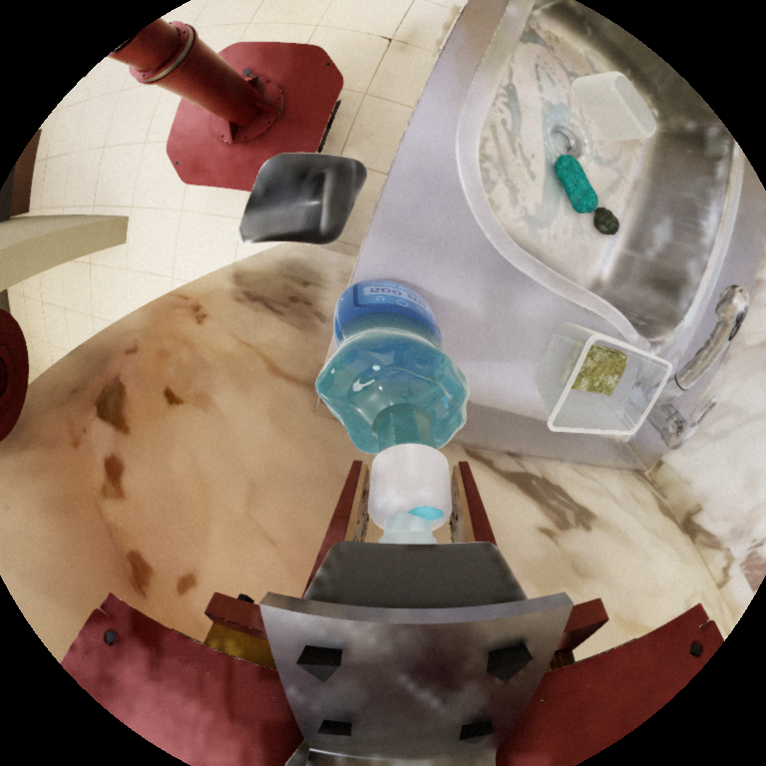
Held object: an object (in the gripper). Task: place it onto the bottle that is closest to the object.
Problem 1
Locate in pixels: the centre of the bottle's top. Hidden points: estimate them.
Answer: [408, 462]

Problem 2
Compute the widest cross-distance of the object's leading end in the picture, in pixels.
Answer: 76

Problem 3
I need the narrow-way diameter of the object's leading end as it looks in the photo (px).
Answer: 46

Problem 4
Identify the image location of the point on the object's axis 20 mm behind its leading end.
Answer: [409, 511]

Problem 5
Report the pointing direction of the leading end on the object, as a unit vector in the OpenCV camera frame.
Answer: [0.06, -0.59, 0.81]

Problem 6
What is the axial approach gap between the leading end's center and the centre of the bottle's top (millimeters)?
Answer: 4.0

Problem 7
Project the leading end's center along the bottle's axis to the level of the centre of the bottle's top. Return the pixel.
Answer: [408, 461]

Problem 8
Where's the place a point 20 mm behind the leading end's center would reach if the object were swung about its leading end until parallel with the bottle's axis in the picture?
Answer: [416, 509]

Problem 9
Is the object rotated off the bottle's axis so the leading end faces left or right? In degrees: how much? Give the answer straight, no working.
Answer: 8° right

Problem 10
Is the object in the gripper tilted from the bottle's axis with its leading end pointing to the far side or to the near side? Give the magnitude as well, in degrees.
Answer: 3° to the near side

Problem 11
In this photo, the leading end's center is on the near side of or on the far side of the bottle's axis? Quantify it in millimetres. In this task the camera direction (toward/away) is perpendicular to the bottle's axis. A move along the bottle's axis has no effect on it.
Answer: 0.5 mm to the near side

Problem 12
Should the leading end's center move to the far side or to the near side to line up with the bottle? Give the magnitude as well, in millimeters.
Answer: 0.5 mm to the far side
